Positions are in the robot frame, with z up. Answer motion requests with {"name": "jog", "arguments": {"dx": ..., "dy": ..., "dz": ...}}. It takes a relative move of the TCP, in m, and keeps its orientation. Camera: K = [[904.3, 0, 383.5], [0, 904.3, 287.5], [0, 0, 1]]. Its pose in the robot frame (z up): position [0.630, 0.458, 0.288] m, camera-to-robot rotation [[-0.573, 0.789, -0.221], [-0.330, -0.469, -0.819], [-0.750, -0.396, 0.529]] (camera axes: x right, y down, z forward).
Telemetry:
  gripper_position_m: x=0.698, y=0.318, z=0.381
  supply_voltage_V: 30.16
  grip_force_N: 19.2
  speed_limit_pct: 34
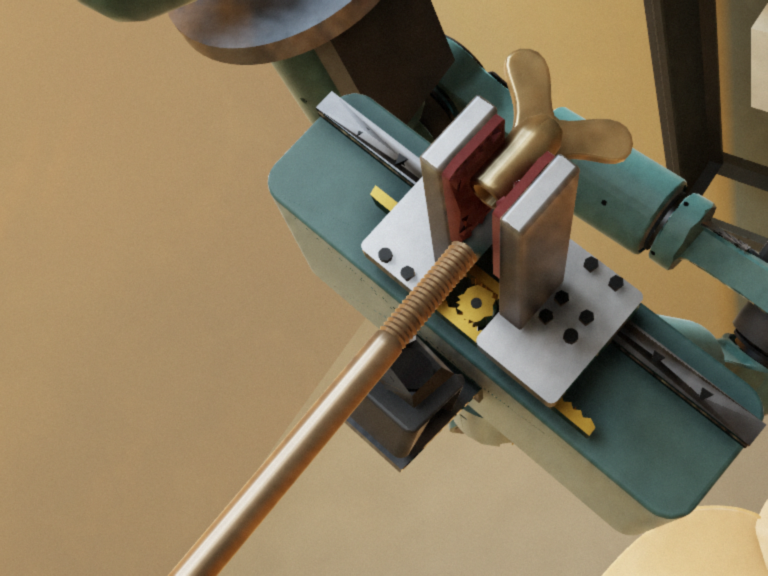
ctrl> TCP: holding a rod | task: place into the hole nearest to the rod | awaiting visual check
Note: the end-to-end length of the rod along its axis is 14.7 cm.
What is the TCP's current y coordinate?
0.318 m
